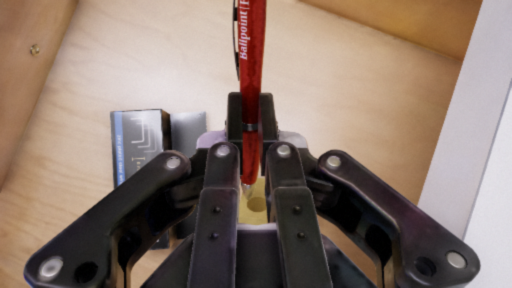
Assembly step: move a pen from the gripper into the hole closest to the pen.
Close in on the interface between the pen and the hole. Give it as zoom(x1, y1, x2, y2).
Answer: zoom(200, 140, 300, 240)
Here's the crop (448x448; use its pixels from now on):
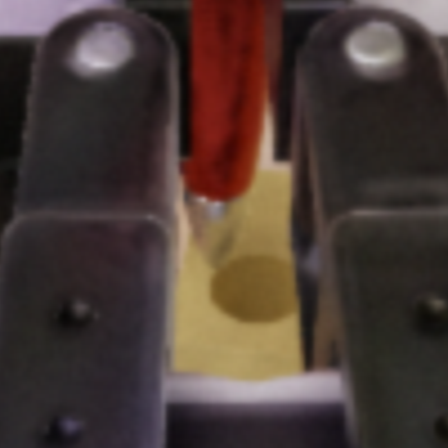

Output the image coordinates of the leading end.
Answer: (216, 260)

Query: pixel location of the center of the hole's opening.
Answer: (258, 288)

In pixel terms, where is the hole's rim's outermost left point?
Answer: (208, 287)

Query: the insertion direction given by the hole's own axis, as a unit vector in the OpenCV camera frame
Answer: [-0.01, 0.85, 0.53]

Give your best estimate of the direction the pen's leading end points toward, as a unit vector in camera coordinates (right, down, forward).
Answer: [-0.03, 0.83, 0.56]

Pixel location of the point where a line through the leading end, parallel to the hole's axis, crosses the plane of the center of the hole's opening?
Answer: (216, 274)

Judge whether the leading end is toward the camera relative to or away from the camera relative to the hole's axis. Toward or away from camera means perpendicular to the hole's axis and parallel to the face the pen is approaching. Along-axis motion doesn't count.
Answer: Away

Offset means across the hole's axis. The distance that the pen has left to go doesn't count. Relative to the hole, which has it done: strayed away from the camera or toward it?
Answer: away

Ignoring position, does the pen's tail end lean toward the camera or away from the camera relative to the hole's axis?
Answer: Toward
